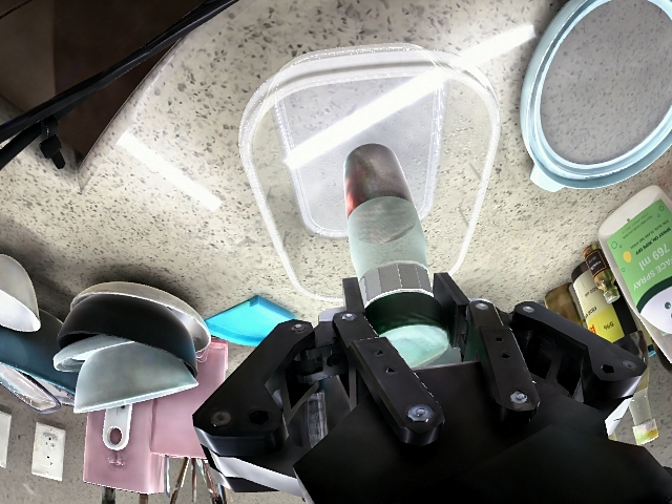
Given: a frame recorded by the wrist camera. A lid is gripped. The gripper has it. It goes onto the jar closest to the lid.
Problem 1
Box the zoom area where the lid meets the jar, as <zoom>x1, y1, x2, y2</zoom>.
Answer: <zoom>330, 230, 470, 370</zoom>
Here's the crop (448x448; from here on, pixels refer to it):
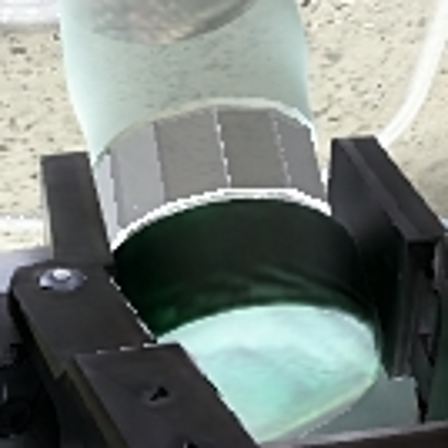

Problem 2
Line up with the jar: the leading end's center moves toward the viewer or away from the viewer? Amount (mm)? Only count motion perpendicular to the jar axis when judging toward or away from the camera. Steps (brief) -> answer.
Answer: Leading end at (225, 288), jar at (221, 245)
Gap along the axis ≈ 8.5 mm
Pushed straight on, it lands at (216, 238)
Its miss has a component of 8.4 px toward the viewer
Scale that way ≈ 2.83 px/mm
Offset = 8.4 / 2.83 = 3.0 mm
Answer: 3.0 mm away

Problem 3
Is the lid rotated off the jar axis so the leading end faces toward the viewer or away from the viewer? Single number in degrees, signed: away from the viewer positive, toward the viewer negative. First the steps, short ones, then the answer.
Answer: If it were straight, the lid would be seen about 67° from end-on
It's seen about 54° from end-on
Its rear end leans 67 - 54 = 13° toward the viewer, so its leading end points away from the viewer
Answer: +13

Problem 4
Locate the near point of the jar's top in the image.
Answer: (211, 191)

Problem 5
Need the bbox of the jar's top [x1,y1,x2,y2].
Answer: [107, 186, 333, 295]

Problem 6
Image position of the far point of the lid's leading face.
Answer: (239, 361)

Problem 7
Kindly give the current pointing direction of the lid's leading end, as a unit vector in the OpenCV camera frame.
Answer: [-0.04, -0.67, 0.74]
